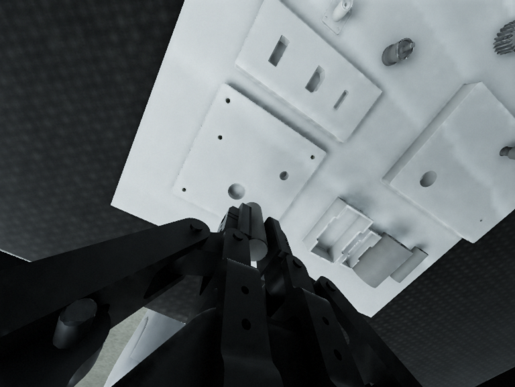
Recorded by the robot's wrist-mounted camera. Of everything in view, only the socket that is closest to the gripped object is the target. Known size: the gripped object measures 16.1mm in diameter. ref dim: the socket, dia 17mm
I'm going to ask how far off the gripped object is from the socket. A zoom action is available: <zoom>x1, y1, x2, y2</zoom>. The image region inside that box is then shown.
<zoom>180, 160, 300, 280</zoom>
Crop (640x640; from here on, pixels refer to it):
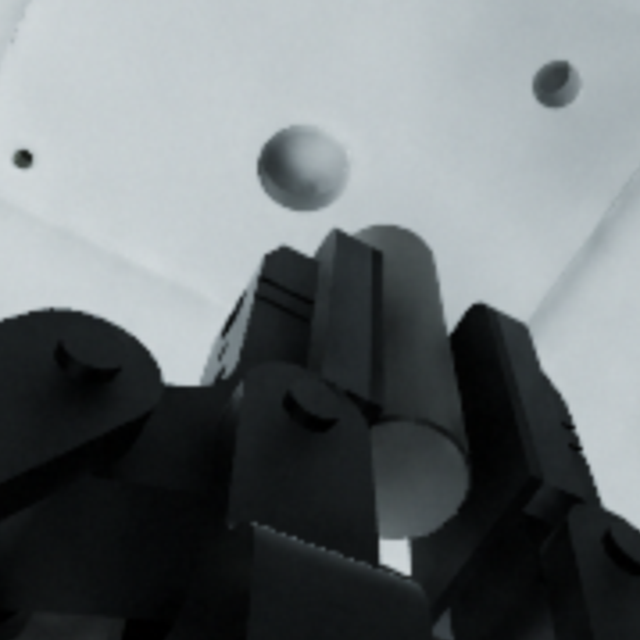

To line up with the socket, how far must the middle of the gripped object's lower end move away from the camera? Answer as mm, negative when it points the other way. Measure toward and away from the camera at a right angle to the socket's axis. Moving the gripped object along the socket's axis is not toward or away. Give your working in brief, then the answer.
Leading end at (383, 270), socket at (304, 169)
Gap along the axis ≈ 35.8 mm
Pushed straight in, it lands at (378, 184)
Its miss has a component of 12.7 px away from the camera
Scale that way ≈ 4.97 px/mm
Offset = 12.7 / 4.97 = 2.6 mm
Answer: -2.6

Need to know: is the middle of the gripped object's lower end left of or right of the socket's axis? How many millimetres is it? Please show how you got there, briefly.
Leading end at (383, 270), socket at (304, 169)
Gap along the axis ≈ 35.8 mm
Pushed straight in, it lands at (378, 184)
Its miss has a component of 74.4 px right
Scale that way ≈ 5.35 px/mm
Offset = 74.4 / 5.35 = 13.9 mm
Answer: Right, 13.9 mm
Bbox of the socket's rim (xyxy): [257, 125, 350, 211]
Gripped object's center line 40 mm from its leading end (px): (392, 429)
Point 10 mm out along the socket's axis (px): (301, 189)
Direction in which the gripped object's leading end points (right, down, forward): [-0.06, -0.36, 0.93]
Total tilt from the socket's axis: 0°
